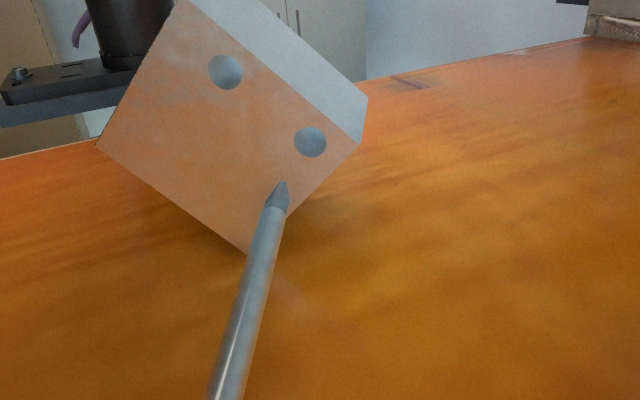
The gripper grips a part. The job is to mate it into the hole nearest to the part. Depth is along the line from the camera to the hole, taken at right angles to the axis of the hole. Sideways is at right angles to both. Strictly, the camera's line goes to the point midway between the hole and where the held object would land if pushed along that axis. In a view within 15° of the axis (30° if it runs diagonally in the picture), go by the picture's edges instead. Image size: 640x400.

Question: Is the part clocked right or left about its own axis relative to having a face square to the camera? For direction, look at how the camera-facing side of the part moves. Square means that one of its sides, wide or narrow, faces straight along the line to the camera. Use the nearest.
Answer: Right

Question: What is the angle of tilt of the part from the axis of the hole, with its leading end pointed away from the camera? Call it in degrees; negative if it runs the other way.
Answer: -4.4

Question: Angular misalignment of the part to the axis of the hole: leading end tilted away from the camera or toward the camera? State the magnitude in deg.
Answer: Toward, 4.4°

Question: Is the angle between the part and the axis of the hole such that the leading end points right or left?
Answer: Left

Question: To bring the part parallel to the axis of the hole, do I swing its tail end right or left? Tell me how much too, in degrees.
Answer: Left, 5.2°

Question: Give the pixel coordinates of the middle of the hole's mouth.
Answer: (310, 142)

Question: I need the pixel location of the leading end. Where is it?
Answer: (282, 182)

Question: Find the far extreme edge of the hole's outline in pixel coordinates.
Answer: (304, 156)

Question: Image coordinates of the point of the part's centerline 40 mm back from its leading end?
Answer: (245, 318)

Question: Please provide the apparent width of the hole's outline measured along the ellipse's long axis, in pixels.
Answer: 33 px

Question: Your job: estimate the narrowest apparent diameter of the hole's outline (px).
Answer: 30 px

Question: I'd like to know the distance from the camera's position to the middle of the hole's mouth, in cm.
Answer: 12.9 cm

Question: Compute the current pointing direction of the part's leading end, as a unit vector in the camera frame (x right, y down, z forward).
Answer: [0.09, -0.60, 0.79]

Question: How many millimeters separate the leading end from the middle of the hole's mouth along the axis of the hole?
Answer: 26 mm

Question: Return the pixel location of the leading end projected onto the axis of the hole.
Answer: (292, 185)
